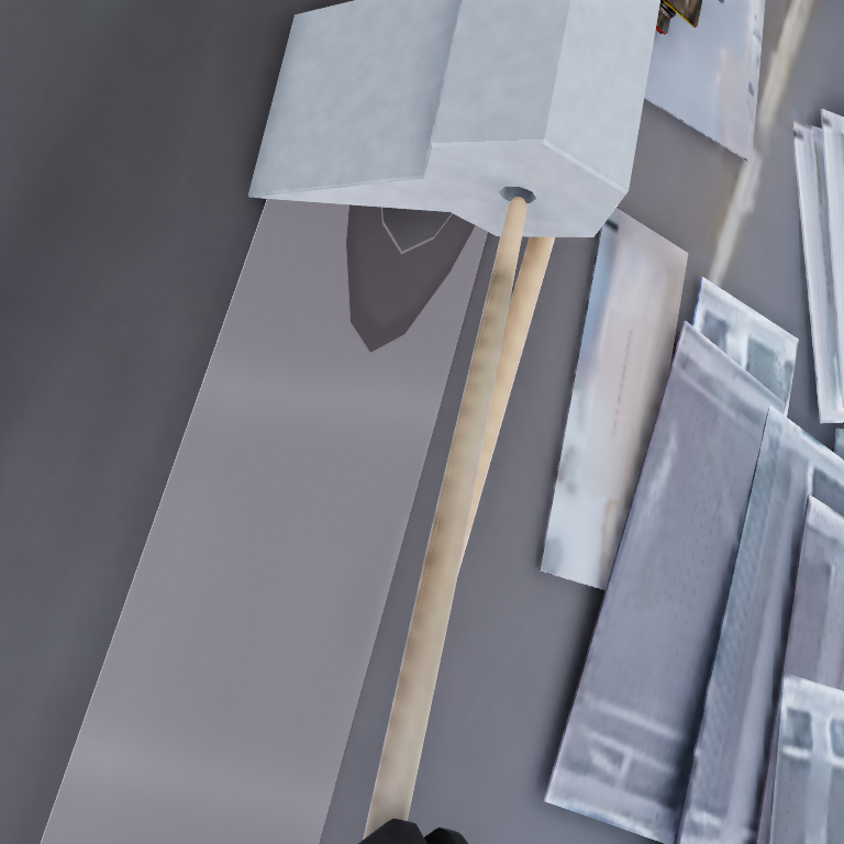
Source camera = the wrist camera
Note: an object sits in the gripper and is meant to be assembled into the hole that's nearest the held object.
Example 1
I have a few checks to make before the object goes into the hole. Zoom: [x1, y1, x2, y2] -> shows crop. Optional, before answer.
[430, 120, 650, 340]
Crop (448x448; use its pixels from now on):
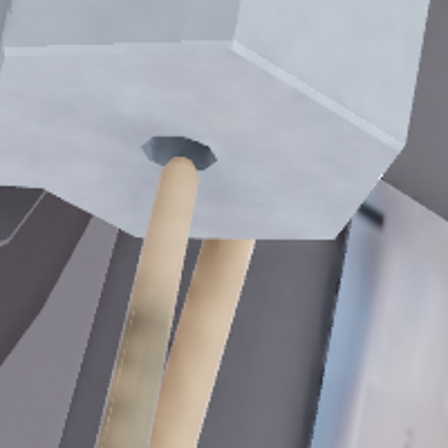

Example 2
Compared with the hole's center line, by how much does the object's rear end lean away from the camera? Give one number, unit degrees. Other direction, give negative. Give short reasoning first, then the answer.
Leading end at (181, 163)
20 mm back along its center line: (136, 379)
If it were straight, that would be at (137, 393)
The difference has a component of 11.9 px nearer to the camera
At about 4.29 px/mm, that's 11.9 / 4.29 = 2.8 mm
Its rear end leans asin(2.8 / 20) = 8° that way, so its leading end points further from the camera
Answer: -8

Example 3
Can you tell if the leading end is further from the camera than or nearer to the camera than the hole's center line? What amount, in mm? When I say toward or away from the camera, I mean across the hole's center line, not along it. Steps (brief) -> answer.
Leading end at (181, 163), hole at (179, 153)
Gap along the axis ≈ 2.0 mm
Pushed straight in, it lands at (186, 141)
Its miss has a component of 13.3 px nearer to the camera
Scale that way ≈ 5.54 px/mm
Offset = 13.3 / 5.54 = 2.4 mm
Answer: 2.4 mm nearer

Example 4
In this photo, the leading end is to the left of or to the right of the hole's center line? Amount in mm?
0.4 mm right

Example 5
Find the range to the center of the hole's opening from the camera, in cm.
17.2 cm

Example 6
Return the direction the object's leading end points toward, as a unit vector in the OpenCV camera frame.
[0.21, -0.91, 0.35]

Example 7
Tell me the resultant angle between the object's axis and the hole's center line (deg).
8
